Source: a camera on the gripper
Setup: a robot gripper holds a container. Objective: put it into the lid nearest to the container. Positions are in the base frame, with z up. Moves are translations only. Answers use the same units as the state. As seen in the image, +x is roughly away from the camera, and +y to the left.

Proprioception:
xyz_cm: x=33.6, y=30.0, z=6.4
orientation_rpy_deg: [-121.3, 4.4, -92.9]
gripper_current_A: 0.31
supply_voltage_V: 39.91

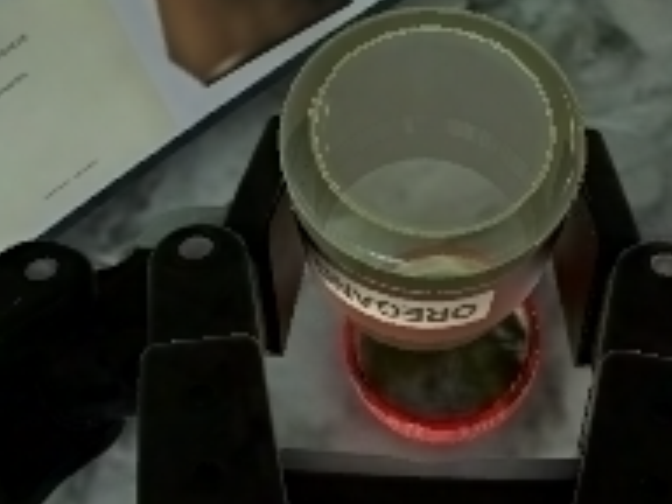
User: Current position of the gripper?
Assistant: x=33.6, y=30.0, z=6.4
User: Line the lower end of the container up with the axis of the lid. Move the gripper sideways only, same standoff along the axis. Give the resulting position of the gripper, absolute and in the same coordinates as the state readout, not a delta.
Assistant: x=32.9, y=29.8, z=6.4
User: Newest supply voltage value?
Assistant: 39.91 V
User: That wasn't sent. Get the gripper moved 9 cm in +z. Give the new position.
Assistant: x=33.6, y=30.0, z=15.4
